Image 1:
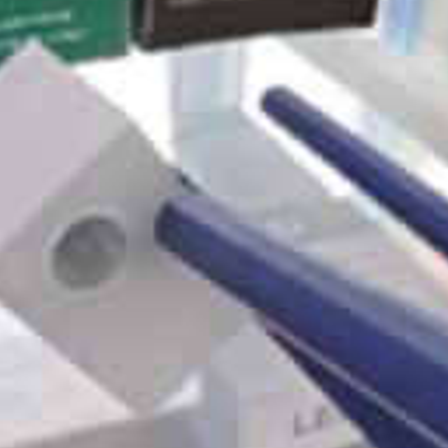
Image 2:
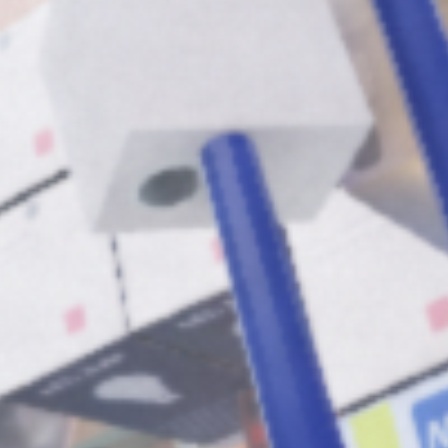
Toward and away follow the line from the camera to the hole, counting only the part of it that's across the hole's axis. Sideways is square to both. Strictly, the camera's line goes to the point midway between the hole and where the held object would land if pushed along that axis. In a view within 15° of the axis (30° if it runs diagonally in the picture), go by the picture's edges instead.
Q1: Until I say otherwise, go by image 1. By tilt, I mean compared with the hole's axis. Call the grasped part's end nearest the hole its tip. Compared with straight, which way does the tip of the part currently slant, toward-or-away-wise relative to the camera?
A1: Away from the camera
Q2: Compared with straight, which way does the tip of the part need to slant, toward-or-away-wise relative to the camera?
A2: Toward the camera
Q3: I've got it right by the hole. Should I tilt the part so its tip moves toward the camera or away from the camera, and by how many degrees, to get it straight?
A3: Tip toward the camera, 7°
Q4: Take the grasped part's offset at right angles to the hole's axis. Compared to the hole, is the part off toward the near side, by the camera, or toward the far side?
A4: Toward the far side, 5 mm.
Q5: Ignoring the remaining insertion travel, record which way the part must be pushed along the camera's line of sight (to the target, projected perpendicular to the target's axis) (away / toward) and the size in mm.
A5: Toward, 5 mm
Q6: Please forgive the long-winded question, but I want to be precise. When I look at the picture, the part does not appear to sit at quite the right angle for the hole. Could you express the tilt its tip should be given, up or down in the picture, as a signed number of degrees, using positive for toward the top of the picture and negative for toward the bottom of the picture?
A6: +6°
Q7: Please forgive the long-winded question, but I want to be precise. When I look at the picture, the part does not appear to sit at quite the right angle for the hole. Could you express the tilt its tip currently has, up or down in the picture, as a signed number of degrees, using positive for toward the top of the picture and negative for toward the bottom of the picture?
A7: -6°
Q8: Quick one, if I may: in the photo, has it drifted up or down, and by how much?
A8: Up, 10 mm
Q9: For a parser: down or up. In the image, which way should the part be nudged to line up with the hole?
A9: down
